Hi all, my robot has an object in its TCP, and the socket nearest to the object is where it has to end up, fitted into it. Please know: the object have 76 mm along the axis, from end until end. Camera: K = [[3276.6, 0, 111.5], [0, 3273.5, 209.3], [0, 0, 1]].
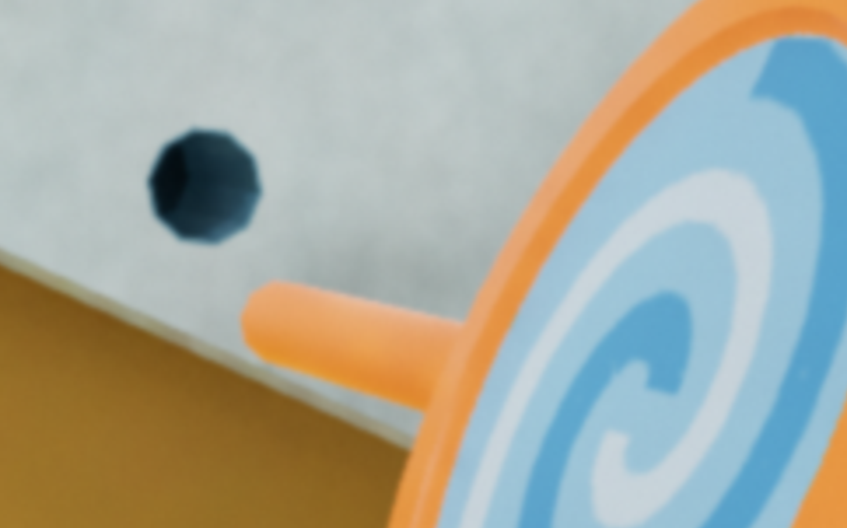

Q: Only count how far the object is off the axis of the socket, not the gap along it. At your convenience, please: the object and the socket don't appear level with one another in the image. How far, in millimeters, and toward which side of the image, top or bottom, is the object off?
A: Toward the bottom, 6 mm
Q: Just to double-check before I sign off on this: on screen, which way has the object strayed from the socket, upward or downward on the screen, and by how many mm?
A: Downward, 6 mm
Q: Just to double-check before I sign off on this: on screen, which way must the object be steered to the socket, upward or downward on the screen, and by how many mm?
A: Upward, 6 mm
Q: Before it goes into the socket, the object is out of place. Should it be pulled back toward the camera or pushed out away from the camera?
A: Pulled back
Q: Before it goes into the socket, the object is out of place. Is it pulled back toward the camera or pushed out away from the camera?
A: Pushed out
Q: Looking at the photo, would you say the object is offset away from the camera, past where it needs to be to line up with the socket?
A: Yes
